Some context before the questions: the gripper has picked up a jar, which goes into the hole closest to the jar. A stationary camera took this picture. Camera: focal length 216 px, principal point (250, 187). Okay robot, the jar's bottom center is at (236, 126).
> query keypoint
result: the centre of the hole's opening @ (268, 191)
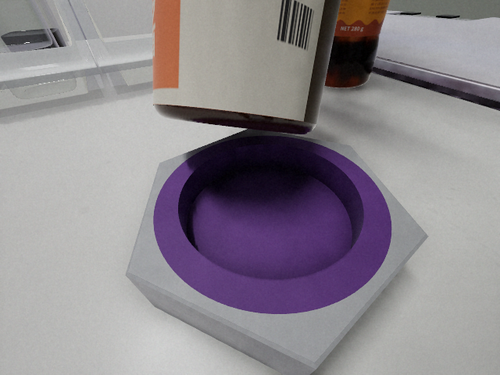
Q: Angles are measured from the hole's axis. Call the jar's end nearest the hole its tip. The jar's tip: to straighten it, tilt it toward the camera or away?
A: Away, by 27°.
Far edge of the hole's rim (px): (263, 144)
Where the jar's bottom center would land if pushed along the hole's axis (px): (238, 156)
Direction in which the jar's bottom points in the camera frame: [-0.11, 0.96, 0.27]
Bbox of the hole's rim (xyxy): [178, 144, 363, 278]
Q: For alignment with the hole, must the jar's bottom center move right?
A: Yes
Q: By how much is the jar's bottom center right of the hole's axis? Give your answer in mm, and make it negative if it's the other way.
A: -12
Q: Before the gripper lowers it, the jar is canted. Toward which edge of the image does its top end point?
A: Right
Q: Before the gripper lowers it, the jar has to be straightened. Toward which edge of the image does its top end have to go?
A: Left
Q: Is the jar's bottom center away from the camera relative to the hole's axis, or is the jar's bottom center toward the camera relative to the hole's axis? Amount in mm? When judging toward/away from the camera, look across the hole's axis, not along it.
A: Away, 23 mm
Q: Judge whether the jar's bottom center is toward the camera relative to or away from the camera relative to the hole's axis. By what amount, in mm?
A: Away, 23 mm
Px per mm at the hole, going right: 2.7
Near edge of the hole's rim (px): (277, 279)
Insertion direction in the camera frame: [0.02, 0.73, 0.68]
